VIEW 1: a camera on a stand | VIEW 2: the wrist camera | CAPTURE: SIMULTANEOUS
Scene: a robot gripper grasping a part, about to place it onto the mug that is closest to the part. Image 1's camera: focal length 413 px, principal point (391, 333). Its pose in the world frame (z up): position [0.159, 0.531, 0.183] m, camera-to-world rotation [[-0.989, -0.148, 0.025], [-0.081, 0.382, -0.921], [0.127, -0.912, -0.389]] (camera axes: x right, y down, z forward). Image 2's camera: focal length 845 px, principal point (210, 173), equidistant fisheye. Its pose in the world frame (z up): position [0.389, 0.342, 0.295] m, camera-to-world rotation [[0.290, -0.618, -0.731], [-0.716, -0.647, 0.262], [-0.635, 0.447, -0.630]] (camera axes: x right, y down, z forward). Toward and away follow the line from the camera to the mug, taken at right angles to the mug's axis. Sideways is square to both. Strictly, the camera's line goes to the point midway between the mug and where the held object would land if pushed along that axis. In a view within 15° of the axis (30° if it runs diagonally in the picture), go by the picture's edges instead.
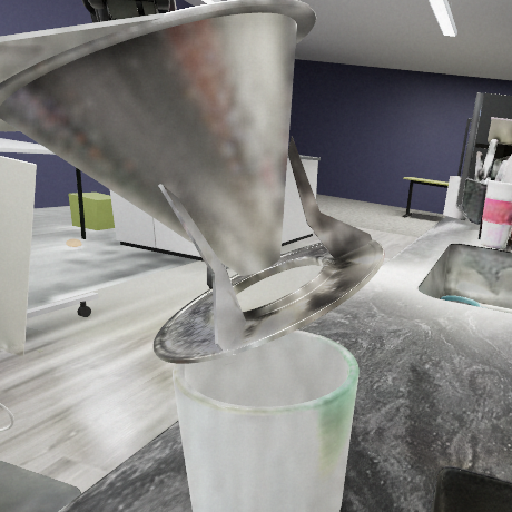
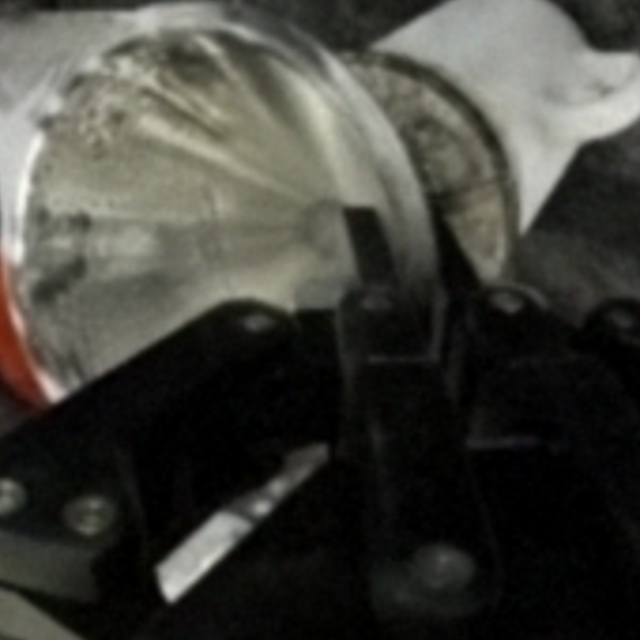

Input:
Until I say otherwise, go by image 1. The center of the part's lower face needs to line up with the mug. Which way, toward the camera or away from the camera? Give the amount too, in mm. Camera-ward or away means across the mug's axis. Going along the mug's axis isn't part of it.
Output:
away, 1 mm
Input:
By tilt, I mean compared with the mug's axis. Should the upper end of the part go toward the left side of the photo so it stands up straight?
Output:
No
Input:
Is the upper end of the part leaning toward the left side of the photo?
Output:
Yes
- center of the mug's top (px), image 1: (271, 361)
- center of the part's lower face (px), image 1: (272, 291)
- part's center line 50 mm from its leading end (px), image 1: (212, 171)
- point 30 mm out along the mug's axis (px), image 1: (272, 299)
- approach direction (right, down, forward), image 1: [-0.13, 0.91, 0.39]
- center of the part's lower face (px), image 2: (348, 224)
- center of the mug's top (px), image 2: (409, 172)
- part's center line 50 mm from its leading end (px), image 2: (262, 246)
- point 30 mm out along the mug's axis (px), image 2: (360, 219)
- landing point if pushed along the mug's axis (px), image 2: (405, 171)
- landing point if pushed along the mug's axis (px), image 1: (271, 362)
